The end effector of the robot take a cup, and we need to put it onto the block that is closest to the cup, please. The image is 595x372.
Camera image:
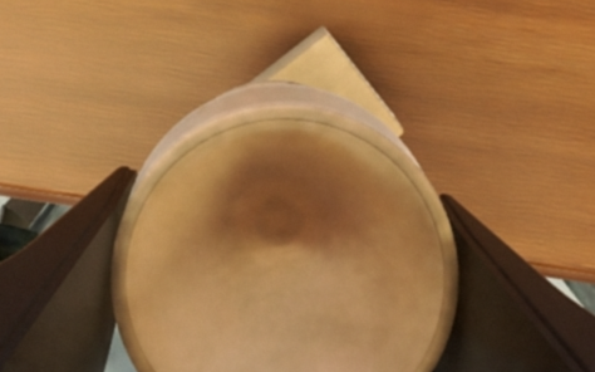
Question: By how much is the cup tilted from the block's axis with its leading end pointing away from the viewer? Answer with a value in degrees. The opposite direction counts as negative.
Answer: 5.0

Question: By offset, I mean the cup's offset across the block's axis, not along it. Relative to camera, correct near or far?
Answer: Near

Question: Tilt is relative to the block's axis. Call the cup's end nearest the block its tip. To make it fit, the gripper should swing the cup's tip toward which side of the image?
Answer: Right

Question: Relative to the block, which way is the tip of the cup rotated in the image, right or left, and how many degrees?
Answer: Left, 1.7 degrees
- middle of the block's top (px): [315, 122]
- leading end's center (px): [273, 181]
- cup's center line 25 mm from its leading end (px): [277, 215]
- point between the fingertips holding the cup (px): [275, 196]
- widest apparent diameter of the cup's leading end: 204 px
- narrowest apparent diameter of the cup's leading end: 202 px
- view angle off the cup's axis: 13.2°
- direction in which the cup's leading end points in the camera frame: [0.00, 0.00, 1.00]
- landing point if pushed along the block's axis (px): [273, 155]
